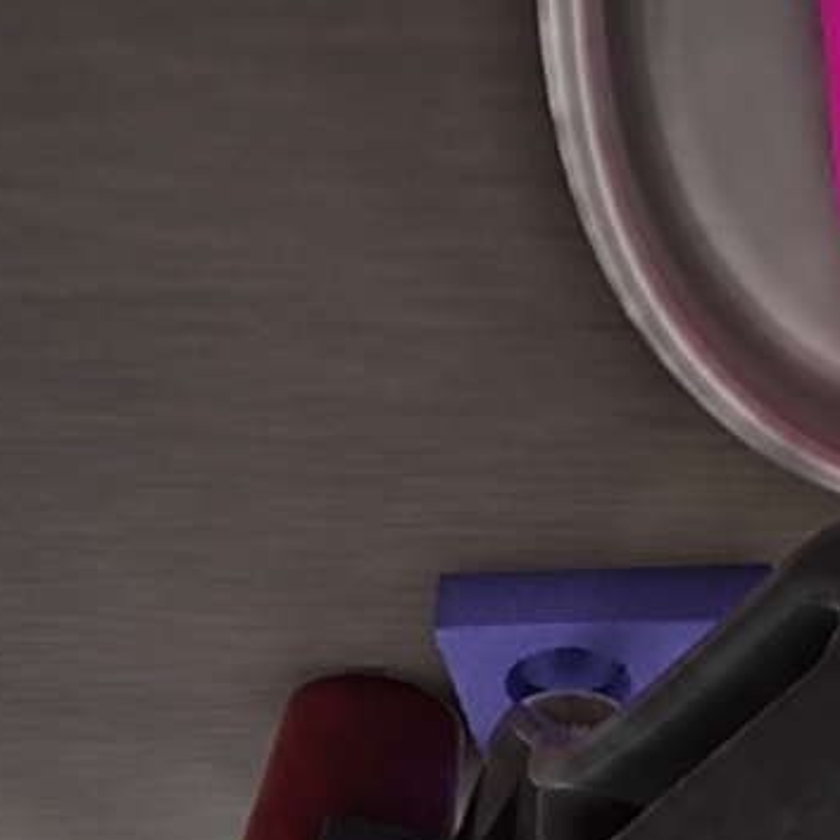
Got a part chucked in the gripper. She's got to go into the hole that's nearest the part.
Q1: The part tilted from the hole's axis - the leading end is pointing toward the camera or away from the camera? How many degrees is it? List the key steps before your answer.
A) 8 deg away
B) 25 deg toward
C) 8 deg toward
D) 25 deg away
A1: If it were straight, the part would be seen about 59° from end-on
It's seen about 51° from end-on
Its rear end leans 59 - 51 = 8° toward the camera, so its leading end points away from the camera
So: A
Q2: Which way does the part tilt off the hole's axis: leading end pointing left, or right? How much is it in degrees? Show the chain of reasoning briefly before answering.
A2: Leading end at (568, 732)
10 mm back along its center line: (568, 767)
If it were straight, that would be at (567, 771)
The difference has a component of 0.8 px right
At about 4.5 px/mm, that's 0.8 / 4.5 = 0.2 mm
Its rear end leans asin(0.2 / 10) = 1° that way, so its leading end points left
So: left, 1 deg
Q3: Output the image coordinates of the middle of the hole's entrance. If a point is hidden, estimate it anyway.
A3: (568, 687)
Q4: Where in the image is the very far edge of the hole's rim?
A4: (568, 720)
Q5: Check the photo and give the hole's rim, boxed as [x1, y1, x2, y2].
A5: [505, 647, 632, 720]
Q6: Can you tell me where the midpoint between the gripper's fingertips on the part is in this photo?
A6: (568, 737)
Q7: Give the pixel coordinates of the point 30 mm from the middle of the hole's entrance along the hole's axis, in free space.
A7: (567, 800)
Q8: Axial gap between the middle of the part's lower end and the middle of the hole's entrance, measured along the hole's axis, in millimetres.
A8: 13.1 mm
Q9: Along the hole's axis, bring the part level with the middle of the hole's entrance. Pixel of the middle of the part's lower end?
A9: (568, 685)
